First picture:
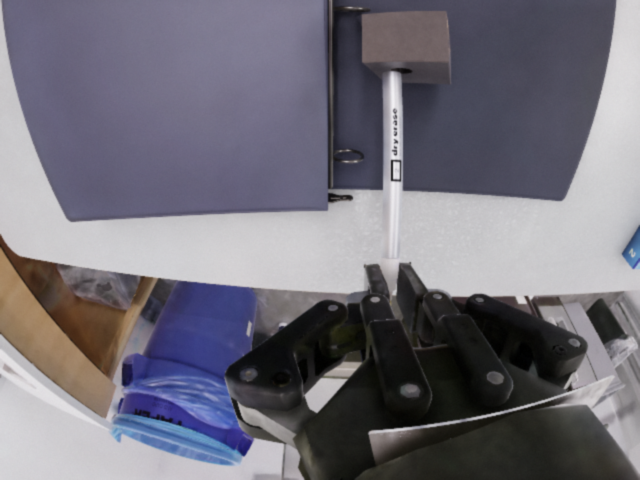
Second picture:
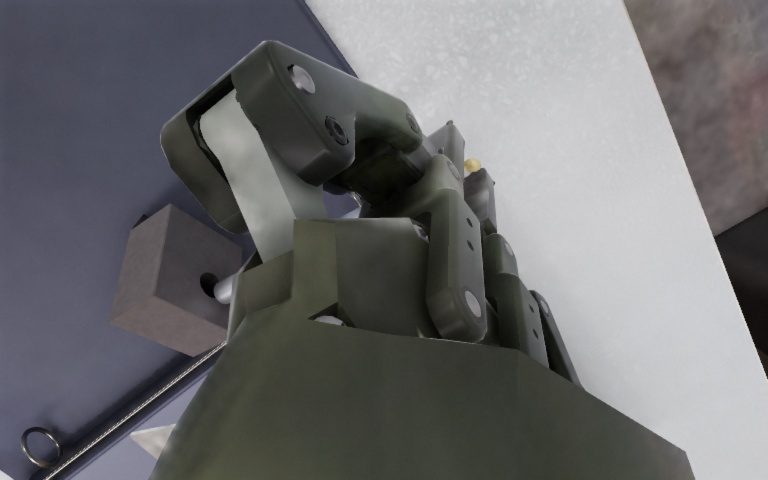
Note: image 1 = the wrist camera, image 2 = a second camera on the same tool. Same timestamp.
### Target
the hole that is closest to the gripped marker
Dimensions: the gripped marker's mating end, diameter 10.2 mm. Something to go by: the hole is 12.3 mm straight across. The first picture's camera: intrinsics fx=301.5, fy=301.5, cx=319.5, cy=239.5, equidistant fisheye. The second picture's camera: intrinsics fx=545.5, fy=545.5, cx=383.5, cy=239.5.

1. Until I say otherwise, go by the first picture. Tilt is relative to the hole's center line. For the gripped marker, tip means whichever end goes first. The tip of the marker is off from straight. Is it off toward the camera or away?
away

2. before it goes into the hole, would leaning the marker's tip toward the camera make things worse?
no

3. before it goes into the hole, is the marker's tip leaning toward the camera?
no

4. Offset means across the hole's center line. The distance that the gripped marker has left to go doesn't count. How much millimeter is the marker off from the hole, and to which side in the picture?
5.2 mm to the left

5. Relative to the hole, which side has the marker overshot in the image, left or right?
Left

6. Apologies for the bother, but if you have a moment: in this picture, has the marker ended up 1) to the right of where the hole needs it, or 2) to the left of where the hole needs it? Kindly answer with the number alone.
2

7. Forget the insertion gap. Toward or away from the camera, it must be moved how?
Away from the camera

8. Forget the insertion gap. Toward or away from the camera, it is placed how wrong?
Too much toward the camera

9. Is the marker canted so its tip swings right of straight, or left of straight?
Left
